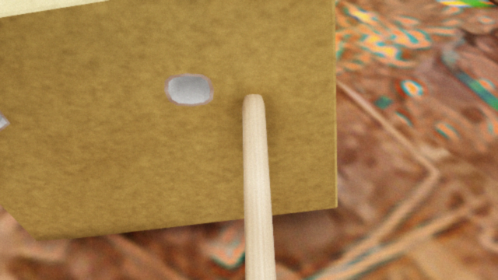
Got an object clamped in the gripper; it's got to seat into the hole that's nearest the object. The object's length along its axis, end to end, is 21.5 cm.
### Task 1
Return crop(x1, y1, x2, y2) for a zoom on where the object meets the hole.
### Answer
crop(160, 0, 440, 280)
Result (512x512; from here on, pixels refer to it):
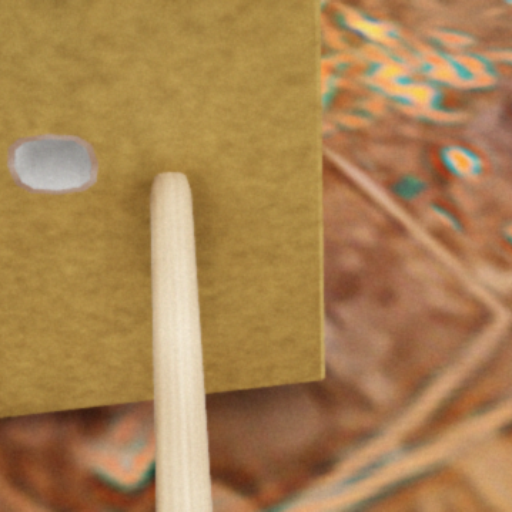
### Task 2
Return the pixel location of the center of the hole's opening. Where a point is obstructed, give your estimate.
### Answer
[53, 165]
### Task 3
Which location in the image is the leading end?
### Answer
[170, 182]
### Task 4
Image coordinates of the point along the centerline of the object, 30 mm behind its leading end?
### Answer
[178, 380]
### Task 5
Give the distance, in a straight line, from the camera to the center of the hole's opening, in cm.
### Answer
11.2 cm
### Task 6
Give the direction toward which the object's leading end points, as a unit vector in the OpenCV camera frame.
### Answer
[-0.02, -0.75, 0.66]
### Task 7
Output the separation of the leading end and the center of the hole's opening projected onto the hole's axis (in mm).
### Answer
1.0 mm
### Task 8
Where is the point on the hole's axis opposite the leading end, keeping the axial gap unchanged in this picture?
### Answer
[52, 170]
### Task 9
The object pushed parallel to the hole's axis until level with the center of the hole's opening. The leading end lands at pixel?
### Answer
[169, 177]
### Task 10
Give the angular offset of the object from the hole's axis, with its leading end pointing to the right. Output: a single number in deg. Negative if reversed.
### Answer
+1
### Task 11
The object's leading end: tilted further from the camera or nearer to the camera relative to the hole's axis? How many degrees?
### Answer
0°
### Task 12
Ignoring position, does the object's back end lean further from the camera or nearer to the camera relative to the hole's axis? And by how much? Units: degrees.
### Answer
0°
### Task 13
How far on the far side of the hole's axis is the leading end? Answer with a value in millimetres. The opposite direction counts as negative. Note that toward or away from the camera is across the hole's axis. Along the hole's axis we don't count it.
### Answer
+2.2
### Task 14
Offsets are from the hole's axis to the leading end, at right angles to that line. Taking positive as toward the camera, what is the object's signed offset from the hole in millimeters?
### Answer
-2.2 mm
